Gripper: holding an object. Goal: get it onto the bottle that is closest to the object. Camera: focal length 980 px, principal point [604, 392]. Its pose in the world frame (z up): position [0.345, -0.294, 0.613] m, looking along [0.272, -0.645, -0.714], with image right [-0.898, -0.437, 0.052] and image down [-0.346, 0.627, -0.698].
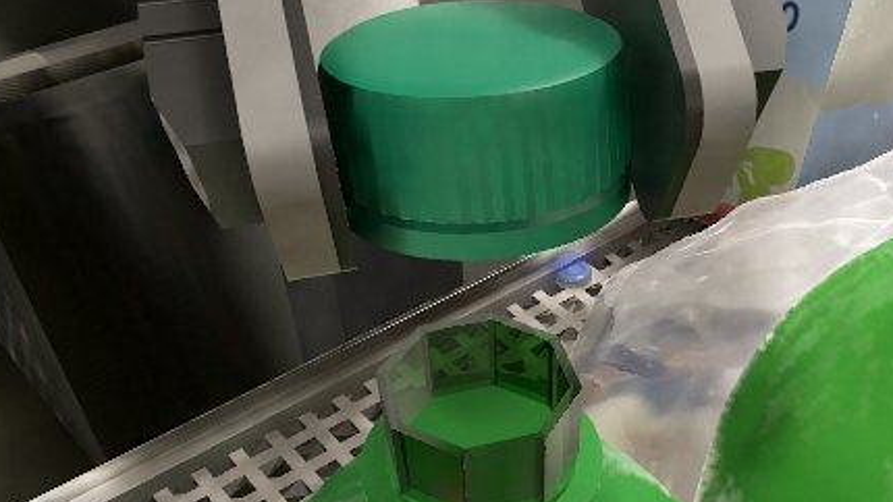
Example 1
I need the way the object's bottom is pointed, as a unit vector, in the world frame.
[-0.13, 0.11, -0.99]
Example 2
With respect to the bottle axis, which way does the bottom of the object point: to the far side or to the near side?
near side
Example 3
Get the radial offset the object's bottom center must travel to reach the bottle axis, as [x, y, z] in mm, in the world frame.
[0.3, 3.0, 0.0]
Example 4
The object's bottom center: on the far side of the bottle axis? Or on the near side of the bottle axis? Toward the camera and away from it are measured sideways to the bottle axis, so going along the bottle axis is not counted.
far side
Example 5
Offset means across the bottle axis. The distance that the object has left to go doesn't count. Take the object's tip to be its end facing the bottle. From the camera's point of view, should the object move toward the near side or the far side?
Toward the near side.
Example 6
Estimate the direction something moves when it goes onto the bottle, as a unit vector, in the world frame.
[0.00, 0.00, -1.00]
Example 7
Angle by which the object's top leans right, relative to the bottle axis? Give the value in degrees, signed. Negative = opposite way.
-2.9
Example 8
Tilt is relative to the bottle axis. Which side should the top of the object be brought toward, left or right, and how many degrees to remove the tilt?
Right, 2.9°
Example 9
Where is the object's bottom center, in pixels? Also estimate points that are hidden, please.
[486, 190]
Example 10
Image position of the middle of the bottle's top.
[479, 379]
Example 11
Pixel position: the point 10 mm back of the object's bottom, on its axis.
[477, 101]
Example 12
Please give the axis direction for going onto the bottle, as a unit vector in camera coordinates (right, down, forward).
[-0.05, 0.70, 0.71]
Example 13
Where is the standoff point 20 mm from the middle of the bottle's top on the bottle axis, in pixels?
[472, 253]
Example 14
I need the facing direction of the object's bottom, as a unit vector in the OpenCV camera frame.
[0.02, 0.80, 0.60]
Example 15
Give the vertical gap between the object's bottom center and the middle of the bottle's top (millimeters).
26.6
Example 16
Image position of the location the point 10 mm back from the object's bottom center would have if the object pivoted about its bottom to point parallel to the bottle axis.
[483, 107]
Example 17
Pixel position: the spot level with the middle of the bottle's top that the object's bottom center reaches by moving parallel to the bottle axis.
[493, 366]
